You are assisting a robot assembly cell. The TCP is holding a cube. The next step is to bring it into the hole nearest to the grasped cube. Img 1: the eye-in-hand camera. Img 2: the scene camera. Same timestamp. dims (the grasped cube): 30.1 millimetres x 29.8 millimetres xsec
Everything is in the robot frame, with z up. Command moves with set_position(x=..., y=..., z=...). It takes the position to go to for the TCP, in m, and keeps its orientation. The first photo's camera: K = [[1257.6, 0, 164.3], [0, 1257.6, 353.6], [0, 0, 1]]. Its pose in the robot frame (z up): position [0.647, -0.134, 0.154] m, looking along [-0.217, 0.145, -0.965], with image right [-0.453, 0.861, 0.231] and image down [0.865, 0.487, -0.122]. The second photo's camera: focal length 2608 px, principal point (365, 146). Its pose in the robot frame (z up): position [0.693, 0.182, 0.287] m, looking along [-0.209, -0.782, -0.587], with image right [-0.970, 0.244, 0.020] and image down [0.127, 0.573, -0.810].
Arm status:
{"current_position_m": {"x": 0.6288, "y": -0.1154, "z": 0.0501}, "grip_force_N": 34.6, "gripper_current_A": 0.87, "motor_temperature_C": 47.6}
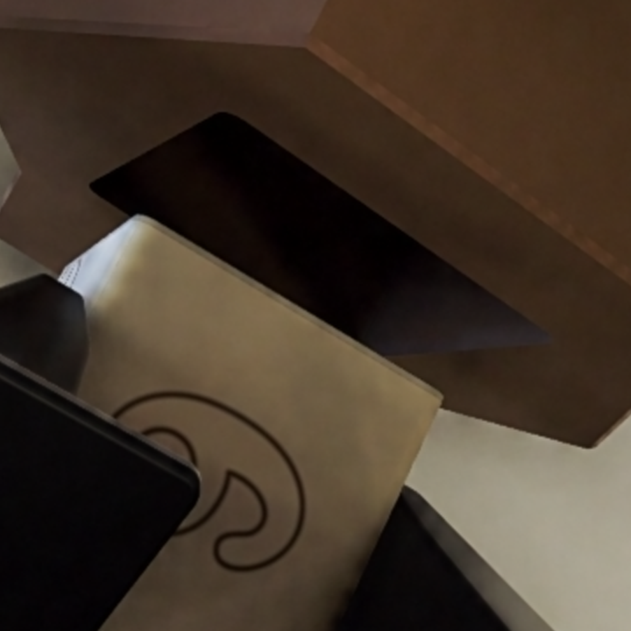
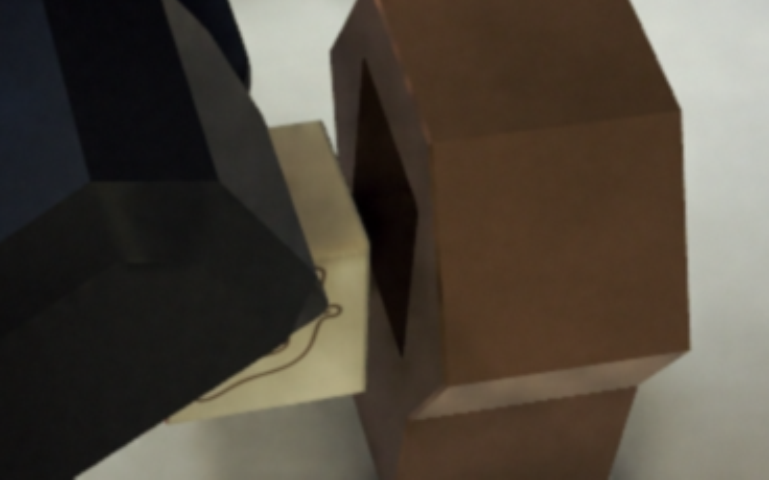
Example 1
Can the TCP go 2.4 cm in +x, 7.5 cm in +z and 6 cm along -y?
set_position(x=0.6528, y=-0.1754, z=0.1251)
